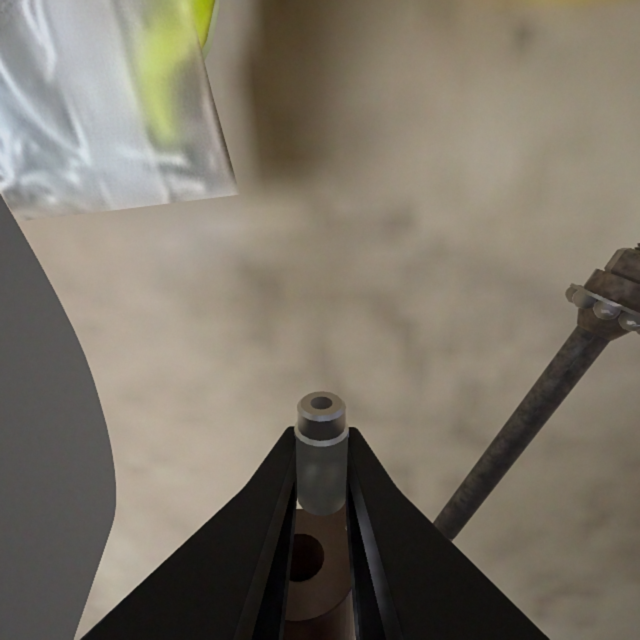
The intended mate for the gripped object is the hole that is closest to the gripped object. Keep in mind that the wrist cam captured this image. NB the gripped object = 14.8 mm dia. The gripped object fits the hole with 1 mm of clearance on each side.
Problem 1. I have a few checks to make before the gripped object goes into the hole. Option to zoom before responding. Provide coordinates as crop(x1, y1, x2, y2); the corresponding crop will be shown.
crop(110, 300, 450, 640)
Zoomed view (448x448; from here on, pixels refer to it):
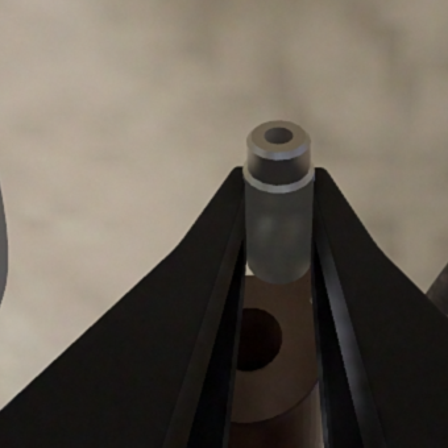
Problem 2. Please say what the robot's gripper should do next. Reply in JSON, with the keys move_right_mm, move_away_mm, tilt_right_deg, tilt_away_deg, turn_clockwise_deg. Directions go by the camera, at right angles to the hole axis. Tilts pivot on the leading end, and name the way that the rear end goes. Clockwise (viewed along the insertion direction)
{"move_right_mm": -7.6, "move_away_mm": 4.4, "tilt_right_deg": 0, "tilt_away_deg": 2, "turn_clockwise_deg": 0}
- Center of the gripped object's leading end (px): (279, 261)
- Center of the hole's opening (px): (249, 337)
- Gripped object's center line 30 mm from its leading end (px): (278, 152)
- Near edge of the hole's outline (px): (249, 371)
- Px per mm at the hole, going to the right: 3.9
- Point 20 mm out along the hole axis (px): (246, 277)
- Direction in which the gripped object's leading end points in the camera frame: [0.00, 0.93, 0.36]
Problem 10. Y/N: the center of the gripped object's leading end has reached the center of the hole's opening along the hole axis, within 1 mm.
No
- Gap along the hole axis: 28.8 mm
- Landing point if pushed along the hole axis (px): (280, 352)
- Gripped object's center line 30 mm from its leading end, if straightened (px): (277, 148)
